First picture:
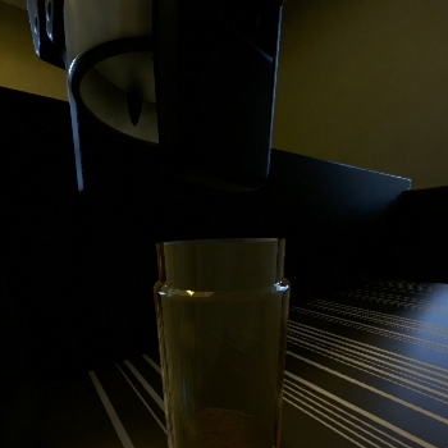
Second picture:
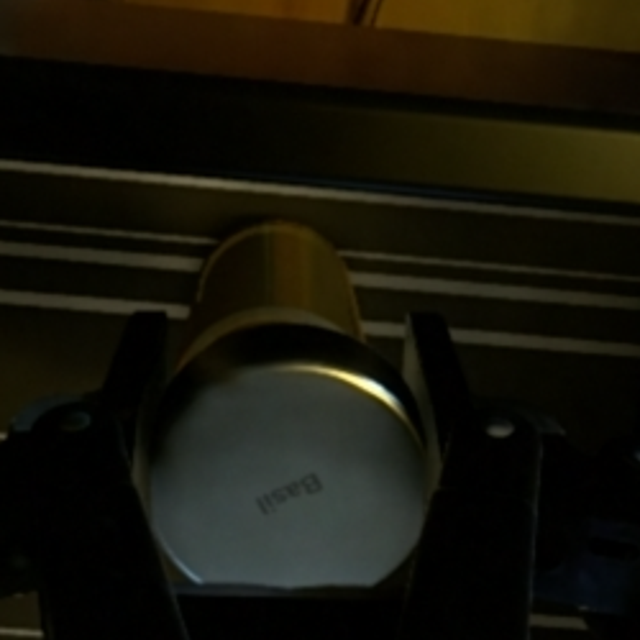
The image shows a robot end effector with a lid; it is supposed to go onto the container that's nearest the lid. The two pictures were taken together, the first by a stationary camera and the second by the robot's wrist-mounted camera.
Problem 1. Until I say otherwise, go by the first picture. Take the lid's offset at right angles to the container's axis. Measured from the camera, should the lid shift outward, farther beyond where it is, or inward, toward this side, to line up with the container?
Outward
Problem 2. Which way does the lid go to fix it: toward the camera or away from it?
Away from the camera, 6.9 mm.
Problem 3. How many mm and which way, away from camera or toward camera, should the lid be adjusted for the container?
6.9 mm away from the camera.
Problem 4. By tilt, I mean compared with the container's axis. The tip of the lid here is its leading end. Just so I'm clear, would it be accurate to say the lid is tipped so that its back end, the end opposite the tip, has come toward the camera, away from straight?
No
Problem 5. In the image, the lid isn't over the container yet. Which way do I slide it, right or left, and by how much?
Right, 12.1 mm
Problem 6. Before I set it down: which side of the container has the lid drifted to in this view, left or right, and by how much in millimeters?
Left, 12.1 millimeters
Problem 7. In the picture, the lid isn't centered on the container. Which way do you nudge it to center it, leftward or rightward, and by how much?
Rightward, 12.1 mm
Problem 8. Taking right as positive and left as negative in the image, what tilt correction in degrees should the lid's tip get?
4°
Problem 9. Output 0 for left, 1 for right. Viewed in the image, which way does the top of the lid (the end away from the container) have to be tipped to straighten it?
0
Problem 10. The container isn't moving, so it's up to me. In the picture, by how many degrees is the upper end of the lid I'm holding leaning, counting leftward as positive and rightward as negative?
-4°
